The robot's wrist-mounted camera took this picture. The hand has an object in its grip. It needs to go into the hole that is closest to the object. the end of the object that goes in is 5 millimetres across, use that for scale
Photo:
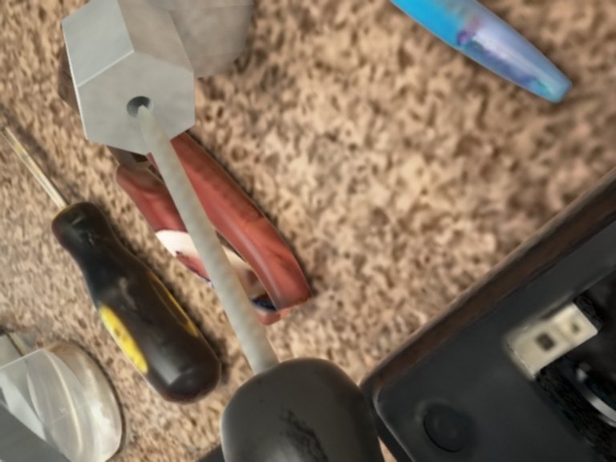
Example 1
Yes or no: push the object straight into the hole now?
No. Tilt the object's rear end 6° left and 4° towards the camera, pivoting on its leading end. Shift the object 3.6 mm away from the camera. Then guide it straight in.
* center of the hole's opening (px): (140, 107)
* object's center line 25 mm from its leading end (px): (176, 178)
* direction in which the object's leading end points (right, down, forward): [-0.44, -0.73, 0.53]
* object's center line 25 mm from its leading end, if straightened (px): (163, 177)
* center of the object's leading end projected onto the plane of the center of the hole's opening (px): (137, 95)
